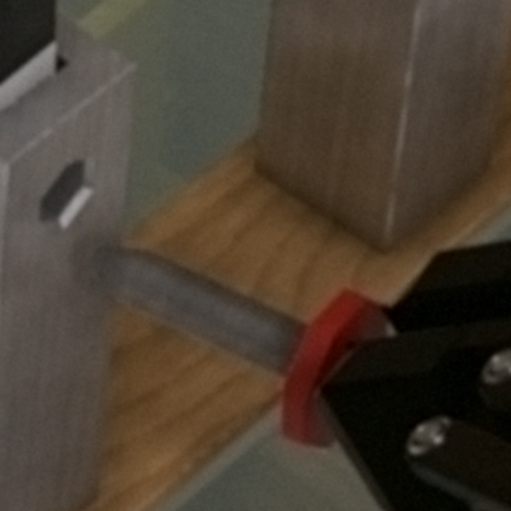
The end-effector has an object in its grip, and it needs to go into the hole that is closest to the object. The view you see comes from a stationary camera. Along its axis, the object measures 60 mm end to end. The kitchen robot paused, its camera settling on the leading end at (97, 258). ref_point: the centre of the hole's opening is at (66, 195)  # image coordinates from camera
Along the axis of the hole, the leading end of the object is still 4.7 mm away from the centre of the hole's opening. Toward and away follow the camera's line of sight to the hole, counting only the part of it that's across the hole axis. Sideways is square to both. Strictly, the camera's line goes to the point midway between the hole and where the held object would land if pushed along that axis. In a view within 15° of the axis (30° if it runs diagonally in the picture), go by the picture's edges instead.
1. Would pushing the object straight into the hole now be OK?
No. Swing the object's tail end 9 deg toward the bottom of the picture, pivoting on its leading end. Shift the object 3.6 mm toward the top of the picture and 4.8 mm nearer to the camera. Then slide it straight in.
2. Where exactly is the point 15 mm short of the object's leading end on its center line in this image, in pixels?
(221, 316)
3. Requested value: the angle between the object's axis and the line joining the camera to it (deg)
67
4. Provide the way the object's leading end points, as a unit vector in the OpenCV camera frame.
[-0.83, -0.35, 0.43]
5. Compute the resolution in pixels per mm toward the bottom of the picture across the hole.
9.8
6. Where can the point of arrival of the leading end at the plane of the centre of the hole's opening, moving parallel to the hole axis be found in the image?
(62, 235)
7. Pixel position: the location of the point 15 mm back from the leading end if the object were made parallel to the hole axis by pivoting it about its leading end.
(209, 335)
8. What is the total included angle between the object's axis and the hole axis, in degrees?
9
